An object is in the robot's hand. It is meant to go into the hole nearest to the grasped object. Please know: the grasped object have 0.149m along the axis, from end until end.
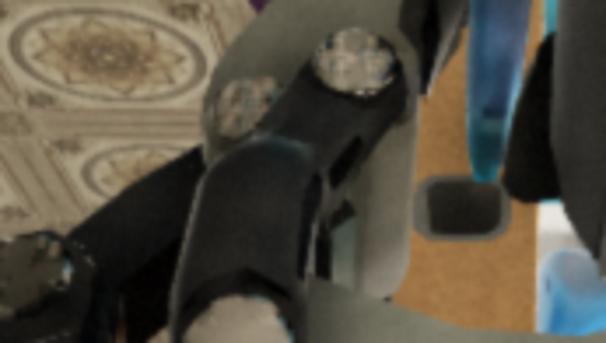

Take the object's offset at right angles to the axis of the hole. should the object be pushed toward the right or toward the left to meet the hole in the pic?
toward the left
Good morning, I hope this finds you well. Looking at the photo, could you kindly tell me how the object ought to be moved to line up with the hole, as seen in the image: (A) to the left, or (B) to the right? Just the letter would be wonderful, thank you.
A
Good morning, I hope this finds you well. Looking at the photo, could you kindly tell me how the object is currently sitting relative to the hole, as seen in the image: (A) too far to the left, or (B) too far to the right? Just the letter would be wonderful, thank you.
B
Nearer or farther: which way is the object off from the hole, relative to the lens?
Farther
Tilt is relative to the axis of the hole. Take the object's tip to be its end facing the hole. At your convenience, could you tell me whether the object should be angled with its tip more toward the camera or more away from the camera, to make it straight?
Away
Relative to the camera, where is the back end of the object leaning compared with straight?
Away from the camera
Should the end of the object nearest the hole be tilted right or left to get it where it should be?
right
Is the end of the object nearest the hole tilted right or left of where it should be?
left
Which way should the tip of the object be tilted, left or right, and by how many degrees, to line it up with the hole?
Right, 4 degrees
